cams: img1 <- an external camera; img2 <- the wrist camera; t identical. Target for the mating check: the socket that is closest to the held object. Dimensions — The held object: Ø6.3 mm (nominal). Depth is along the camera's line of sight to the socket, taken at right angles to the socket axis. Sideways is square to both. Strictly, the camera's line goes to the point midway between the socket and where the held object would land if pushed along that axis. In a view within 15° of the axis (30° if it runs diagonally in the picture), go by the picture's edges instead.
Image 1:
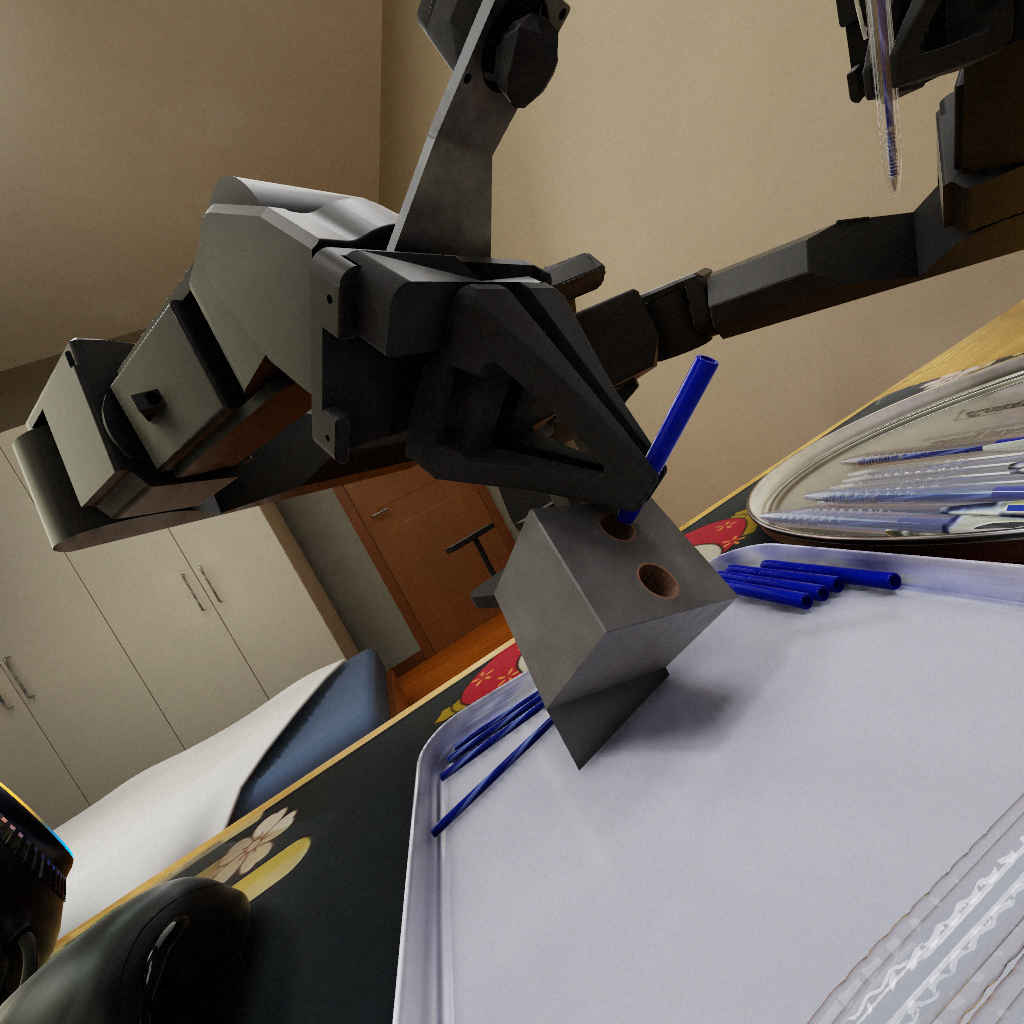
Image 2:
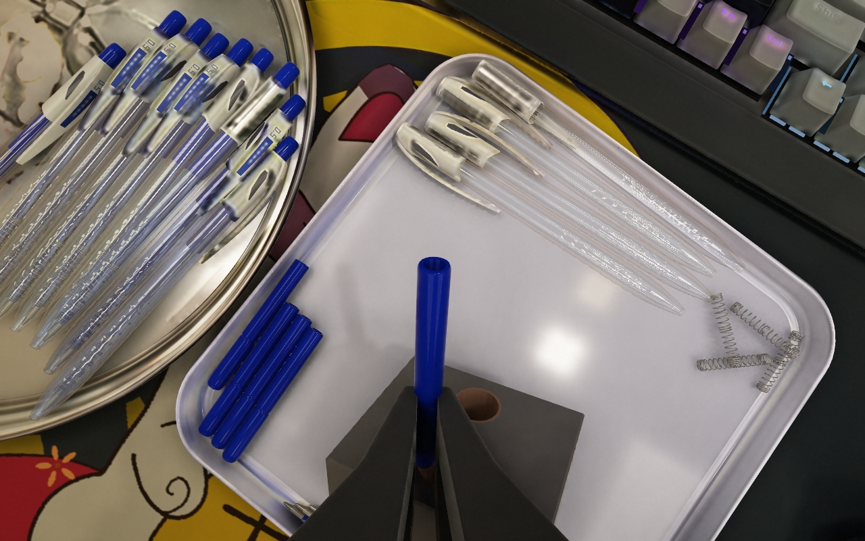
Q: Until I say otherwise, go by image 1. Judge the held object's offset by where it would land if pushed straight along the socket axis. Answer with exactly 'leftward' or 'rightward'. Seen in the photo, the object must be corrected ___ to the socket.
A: leftward
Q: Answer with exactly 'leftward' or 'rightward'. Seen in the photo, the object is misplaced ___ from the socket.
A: rightward
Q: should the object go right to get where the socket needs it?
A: no
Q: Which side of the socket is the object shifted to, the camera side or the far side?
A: The far side, 4.4 mm.
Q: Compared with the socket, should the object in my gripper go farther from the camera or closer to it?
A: It should go closer to the camera.
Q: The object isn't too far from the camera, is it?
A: Yes, it is.
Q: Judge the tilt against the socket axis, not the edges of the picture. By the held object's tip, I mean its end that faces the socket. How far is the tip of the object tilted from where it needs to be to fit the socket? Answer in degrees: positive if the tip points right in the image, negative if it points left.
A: +4°
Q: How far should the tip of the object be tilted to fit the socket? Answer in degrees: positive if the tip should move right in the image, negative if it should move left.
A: -4°
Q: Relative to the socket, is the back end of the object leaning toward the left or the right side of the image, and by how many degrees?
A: Toward the left side, 4 degrees
